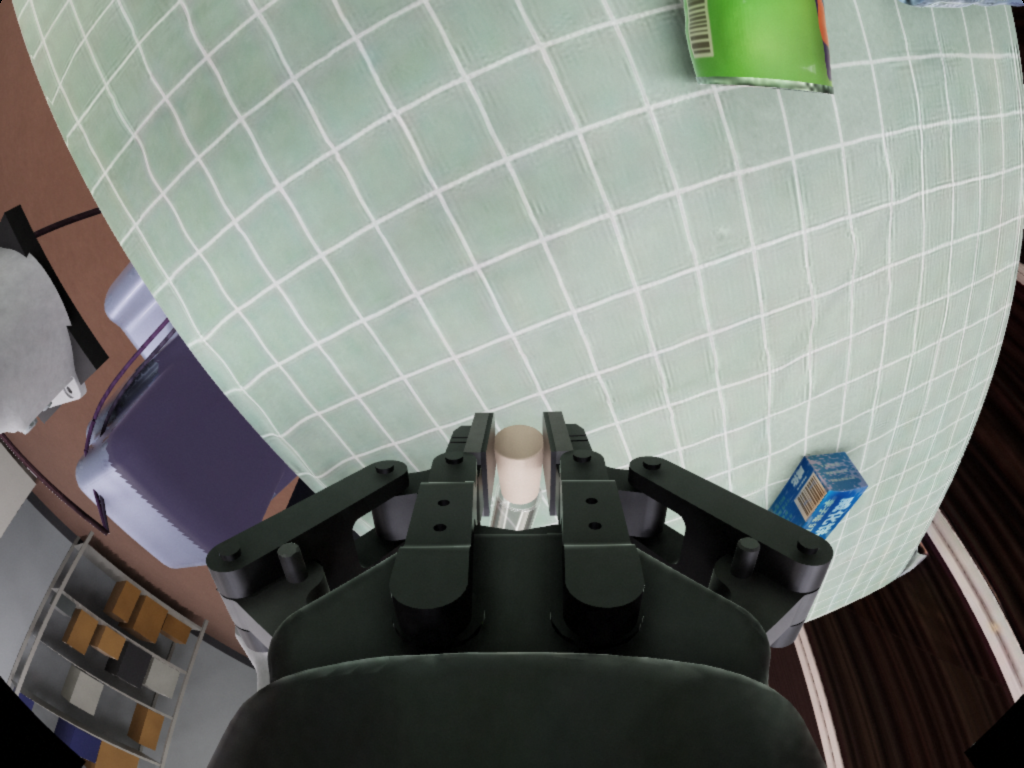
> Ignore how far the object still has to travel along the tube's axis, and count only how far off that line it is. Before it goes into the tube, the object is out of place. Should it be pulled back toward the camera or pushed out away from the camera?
Pushed out
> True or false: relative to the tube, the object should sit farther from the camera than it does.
True
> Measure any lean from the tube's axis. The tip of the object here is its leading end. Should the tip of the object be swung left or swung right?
It should be swung left.
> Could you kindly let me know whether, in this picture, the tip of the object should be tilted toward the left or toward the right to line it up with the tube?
The tip should be tilted toward the left.
